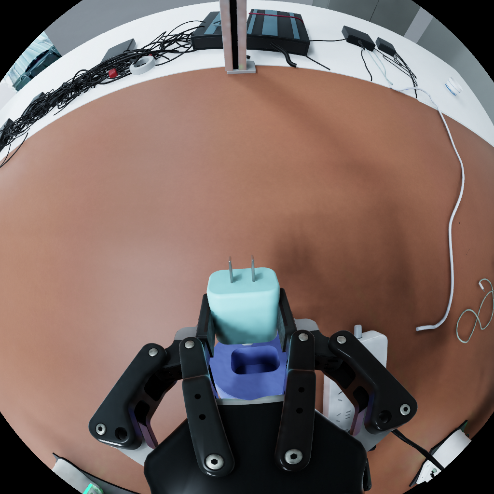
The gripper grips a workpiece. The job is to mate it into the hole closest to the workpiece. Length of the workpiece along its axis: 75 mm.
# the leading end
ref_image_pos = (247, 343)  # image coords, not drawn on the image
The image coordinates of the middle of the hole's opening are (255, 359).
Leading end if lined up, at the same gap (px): (252, 334)

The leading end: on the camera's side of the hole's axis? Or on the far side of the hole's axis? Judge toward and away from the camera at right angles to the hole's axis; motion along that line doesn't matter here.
Camera's side

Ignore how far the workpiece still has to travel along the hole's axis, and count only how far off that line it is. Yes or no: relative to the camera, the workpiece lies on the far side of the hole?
No
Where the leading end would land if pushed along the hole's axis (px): (250, 368)
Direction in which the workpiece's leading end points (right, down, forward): [0.05, 0.91, 0.41]
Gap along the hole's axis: 38 mm

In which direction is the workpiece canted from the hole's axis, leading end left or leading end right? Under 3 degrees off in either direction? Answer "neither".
neither
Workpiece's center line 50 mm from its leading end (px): (243, 292)
